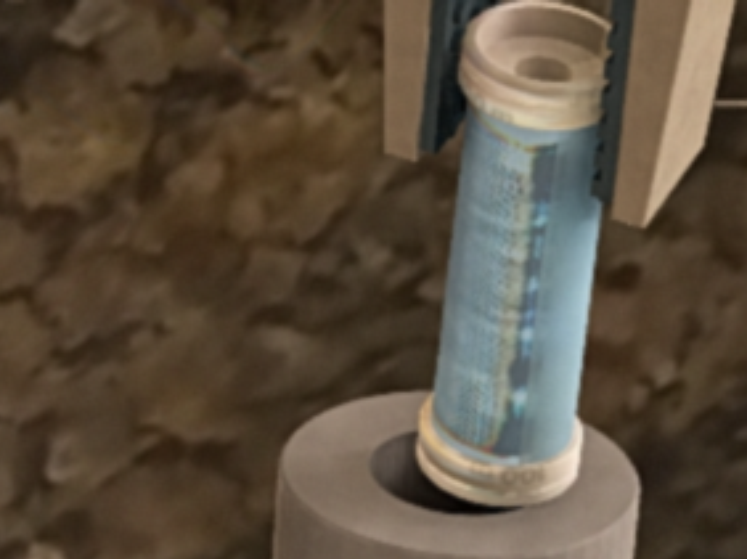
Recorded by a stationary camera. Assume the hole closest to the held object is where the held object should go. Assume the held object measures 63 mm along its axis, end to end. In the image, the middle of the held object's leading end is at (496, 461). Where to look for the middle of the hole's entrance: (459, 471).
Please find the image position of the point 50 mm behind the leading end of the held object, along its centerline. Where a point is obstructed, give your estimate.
(537, 121)
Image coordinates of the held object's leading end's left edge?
(414, 453)
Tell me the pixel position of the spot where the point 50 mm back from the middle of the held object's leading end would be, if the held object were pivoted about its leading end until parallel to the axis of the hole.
(527, 94)
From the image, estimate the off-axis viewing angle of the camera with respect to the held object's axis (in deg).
55.2°
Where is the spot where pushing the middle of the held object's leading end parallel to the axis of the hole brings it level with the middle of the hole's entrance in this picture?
(495, 472)
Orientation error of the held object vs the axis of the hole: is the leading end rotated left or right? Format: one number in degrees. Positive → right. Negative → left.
-1.6
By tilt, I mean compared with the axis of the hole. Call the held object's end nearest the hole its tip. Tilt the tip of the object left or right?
Right
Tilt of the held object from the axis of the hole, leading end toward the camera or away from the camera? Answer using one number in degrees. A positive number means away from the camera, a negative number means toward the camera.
7.5
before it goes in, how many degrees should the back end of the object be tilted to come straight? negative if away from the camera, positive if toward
-7.5°
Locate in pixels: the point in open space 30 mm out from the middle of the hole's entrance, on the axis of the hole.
(477, 254)
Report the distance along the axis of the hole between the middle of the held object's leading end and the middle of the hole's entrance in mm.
1.5 mm
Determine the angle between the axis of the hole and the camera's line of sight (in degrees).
62.6°
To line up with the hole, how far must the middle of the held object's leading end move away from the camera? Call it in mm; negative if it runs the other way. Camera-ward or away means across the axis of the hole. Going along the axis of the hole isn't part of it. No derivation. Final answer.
-0.5
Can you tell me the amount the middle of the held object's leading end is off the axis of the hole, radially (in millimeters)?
4.5 mm
